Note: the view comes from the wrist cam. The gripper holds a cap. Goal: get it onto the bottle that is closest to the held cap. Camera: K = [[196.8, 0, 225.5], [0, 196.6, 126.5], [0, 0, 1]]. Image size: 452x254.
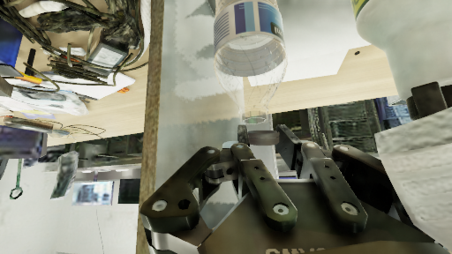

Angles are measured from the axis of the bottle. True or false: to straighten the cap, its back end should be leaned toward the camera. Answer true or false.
true
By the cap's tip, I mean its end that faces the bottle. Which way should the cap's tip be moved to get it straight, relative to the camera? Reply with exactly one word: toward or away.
away
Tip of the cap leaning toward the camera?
Yes
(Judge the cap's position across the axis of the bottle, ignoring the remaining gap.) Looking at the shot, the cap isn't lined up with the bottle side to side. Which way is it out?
Right
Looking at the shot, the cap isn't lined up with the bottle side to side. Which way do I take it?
Left
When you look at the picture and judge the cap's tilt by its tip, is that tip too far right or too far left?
The tip is too far right.
